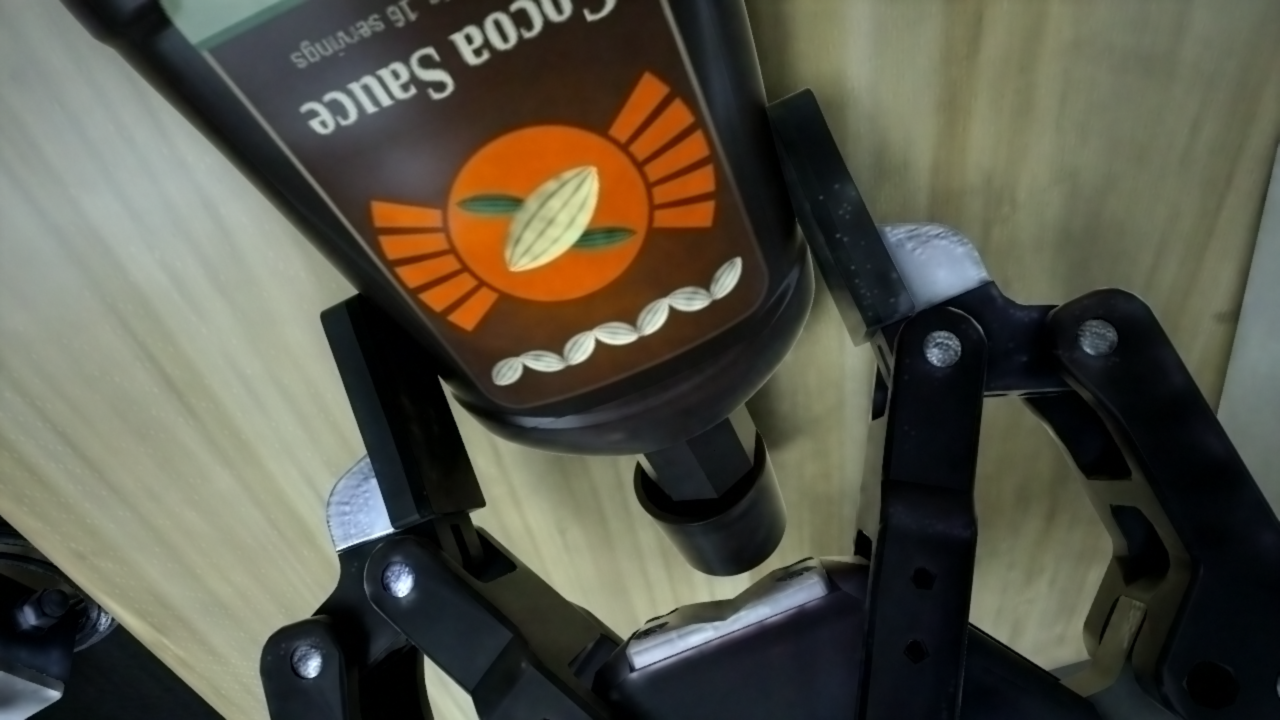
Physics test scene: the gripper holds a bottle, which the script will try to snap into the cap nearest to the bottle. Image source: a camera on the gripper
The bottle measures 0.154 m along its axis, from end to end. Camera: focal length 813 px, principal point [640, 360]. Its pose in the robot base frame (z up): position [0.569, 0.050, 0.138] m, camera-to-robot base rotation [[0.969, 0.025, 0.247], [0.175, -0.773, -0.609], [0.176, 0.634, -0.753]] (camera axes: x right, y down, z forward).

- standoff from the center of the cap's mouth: 3.2 mm
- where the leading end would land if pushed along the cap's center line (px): [706, 460]

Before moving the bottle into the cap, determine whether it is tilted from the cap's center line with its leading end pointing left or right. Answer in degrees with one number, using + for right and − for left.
1
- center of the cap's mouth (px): [697, 464]

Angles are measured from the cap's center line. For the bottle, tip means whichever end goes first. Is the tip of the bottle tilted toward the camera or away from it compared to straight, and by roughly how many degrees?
Away from the camera, 2°

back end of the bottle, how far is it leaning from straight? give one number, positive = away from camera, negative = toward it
-2°

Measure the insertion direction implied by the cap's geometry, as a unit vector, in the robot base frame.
[0.53, -0.85, 0.00]

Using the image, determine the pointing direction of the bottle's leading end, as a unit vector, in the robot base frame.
[0.54, -0.84, -0.05]
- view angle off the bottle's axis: 39 degrees
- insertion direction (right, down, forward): [0.36, 0.67, 0.65]
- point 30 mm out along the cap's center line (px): [650, 376]
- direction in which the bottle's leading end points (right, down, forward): [0.37, 0.63, 0.68]
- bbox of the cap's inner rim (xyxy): [641, 416, 756, 516]
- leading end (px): [701, 451]
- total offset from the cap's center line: 2.1 mm
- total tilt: 3 degrees
